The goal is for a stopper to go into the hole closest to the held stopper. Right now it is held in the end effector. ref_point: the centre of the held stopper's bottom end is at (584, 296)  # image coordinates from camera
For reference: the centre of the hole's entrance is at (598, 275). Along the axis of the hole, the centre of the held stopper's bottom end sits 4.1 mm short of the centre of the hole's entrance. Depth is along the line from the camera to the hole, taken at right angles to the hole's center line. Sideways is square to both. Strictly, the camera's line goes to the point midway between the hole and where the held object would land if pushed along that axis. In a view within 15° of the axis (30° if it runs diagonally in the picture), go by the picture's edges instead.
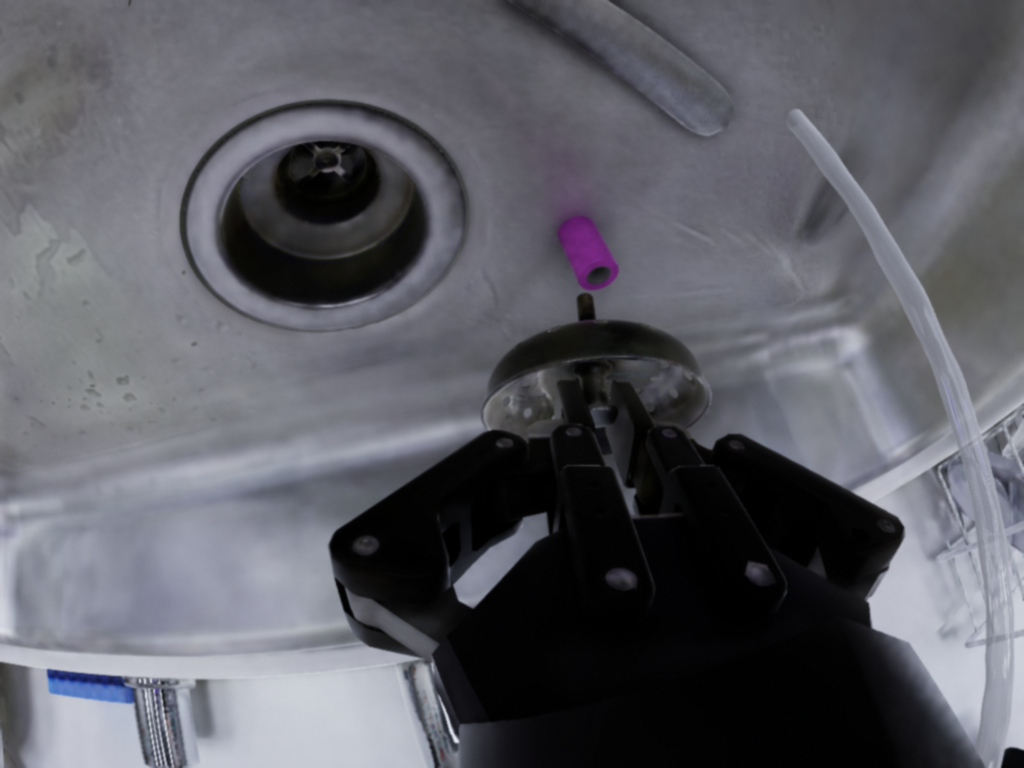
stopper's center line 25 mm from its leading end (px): (590, 350)
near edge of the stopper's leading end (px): (582, 291)
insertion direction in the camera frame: [-0.24, -0.83, 0.50]
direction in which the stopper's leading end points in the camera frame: [-0.01, -0.88, 0.47]
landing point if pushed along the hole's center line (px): (581, 289)
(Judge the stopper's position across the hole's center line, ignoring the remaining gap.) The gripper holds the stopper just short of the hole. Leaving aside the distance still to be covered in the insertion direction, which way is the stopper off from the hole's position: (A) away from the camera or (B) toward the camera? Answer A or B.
A
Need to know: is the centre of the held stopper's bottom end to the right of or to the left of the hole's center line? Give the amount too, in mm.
left, 8.8 mm
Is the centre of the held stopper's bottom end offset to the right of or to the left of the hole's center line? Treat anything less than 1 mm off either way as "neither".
left
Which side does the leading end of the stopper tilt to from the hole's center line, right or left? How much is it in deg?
right, 14 degrees
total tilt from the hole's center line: 14 degrees
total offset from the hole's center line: 9.4 mm
